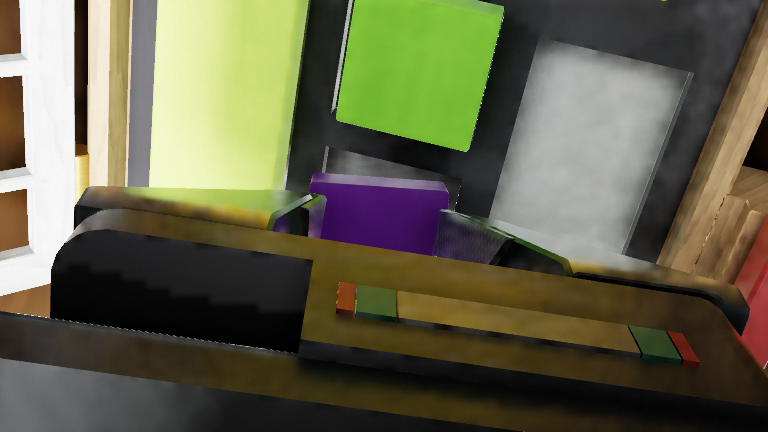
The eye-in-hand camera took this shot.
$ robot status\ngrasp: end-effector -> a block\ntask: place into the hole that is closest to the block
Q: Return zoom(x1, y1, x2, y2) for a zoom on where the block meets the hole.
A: zoom(230, 100, 510, 380)
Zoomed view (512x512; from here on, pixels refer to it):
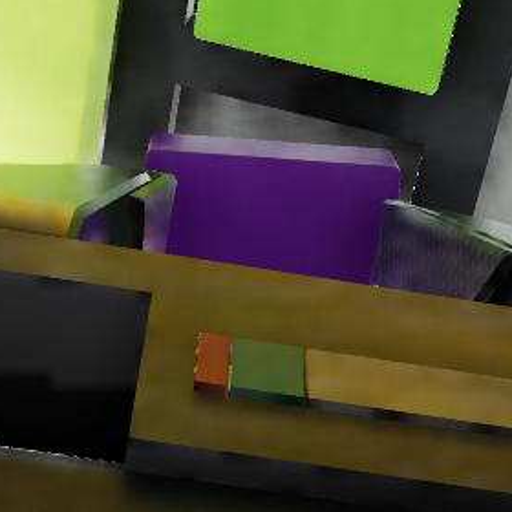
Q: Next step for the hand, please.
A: Swing the block's tail end 6.3° left and 18.2° away from the camera, pivoting on its leading end. Turn it 6.8° clockwise, as seen from its tail end. Then push it straight in.
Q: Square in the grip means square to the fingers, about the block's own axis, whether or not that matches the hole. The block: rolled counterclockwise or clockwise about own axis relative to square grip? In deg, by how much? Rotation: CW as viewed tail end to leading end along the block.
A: counterclockwise, 5.0°
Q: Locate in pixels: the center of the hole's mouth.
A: (277, 223)
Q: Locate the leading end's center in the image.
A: (263, 256)
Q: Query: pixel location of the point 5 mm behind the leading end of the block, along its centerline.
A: (263, 267)
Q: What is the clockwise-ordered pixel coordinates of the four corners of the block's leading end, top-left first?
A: (151, 130), (392, 148), (369, 376), (137, 360)
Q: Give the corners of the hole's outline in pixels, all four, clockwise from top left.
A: (174, 82), (426, 143), (373, 354), (140, 295)
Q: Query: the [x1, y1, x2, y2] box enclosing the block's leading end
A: [137, 130, 392, 376]
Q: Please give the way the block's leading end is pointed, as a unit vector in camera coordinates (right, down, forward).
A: [-0.03, -0.23, 0.97]
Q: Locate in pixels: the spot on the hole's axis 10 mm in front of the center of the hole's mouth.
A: (261, 264)
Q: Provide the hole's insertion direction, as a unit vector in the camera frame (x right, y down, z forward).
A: [0.18, -0.47, 0.87]
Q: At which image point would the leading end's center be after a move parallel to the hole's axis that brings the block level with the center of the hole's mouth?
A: (276, 219)
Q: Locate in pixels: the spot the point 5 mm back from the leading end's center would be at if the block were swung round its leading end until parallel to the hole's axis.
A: (254, 278)
